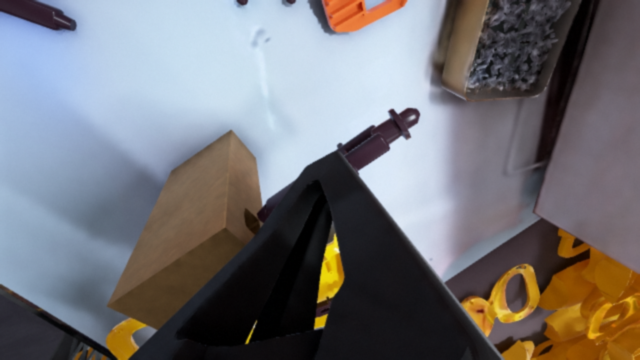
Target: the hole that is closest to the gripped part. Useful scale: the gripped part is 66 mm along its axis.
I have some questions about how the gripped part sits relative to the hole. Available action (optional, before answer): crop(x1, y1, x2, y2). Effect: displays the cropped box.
crop(210, 180, 310, 280)
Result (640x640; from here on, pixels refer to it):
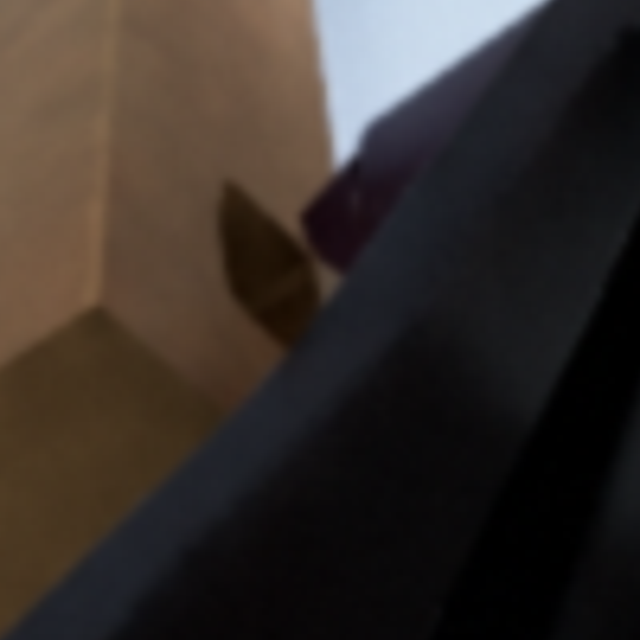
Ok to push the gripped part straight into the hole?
No. Tilt the gripped part's rear end 11.1 degrees to the far side, pivoting on its leading end. Shift the gripped part 1.9 mm to the far side. Then slide it straight in.
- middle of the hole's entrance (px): (274, 276)
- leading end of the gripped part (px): (333, 242)
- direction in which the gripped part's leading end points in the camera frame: [-0.80, 0.54, 0.25]
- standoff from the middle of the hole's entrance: 4.8 mm
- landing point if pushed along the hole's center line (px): (267, 286)
